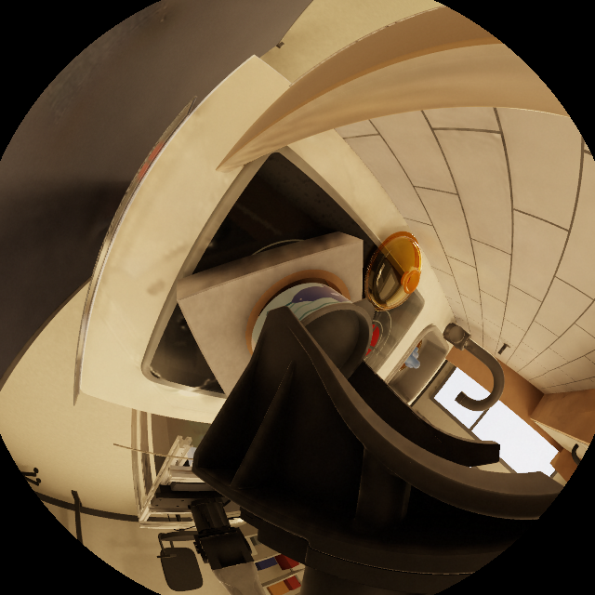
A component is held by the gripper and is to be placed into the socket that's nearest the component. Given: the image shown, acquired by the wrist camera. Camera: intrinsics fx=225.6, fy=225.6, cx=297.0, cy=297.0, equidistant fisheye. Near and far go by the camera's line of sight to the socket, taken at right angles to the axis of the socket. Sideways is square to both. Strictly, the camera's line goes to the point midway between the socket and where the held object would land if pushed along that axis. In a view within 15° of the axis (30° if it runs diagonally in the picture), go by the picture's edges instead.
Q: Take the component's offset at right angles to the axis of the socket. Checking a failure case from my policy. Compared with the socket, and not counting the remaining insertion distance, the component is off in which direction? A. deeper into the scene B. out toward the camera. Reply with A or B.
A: B
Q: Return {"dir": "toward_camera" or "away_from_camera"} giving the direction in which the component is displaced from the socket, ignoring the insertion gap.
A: {"dir": "toward_camera"}
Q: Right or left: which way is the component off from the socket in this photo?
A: It's off to the left.
